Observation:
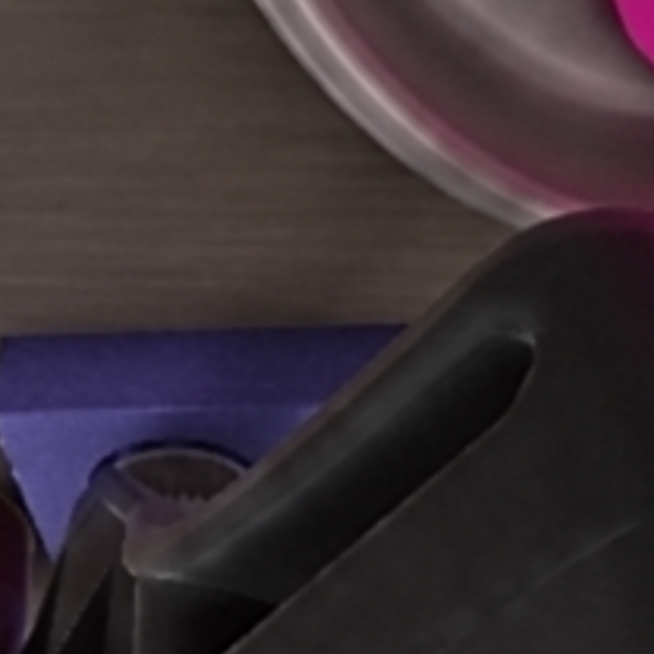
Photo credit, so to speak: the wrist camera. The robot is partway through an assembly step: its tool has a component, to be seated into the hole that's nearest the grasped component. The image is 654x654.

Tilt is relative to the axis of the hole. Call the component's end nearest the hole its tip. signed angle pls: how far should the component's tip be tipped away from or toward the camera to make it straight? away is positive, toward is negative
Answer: -8°
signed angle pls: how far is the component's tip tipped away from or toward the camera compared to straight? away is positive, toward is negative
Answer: +8°
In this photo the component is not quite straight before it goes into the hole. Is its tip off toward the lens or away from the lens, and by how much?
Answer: Away from the lens, 8°
